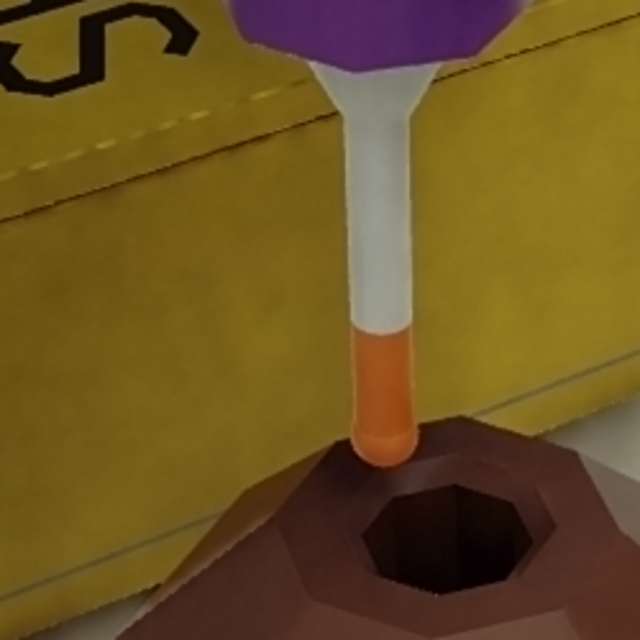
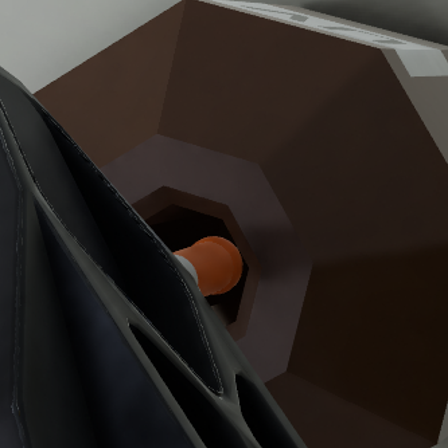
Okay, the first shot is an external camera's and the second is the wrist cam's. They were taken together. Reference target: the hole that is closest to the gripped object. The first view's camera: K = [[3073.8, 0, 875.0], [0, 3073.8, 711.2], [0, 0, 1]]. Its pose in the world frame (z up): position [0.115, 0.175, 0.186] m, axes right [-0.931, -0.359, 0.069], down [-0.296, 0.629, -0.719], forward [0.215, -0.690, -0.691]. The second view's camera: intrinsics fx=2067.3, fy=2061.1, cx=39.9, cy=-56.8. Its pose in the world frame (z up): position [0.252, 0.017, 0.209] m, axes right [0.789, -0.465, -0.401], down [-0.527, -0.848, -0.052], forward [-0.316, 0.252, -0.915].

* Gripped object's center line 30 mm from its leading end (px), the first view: (375, 79)
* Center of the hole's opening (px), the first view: (447, 522)
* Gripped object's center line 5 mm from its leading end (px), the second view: (202, 269)
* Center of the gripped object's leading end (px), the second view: (222, 261)
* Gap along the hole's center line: 3 mm
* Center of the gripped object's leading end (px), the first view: (385, 459)
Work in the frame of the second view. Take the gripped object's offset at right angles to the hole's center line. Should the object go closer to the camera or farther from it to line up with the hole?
Farther
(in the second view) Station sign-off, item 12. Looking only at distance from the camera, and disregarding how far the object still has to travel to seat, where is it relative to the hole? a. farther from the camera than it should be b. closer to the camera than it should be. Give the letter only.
b
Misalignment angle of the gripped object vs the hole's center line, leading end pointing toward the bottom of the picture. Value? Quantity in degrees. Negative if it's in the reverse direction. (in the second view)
-1.7
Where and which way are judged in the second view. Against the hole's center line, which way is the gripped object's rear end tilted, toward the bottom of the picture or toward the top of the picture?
Down
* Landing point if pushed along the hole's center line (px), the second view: (234, 258)
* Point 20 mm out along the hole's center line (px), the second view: (83, 302)
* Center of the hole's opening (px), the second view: (175, 276)
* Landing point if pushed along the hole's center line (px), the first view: (386, 491)
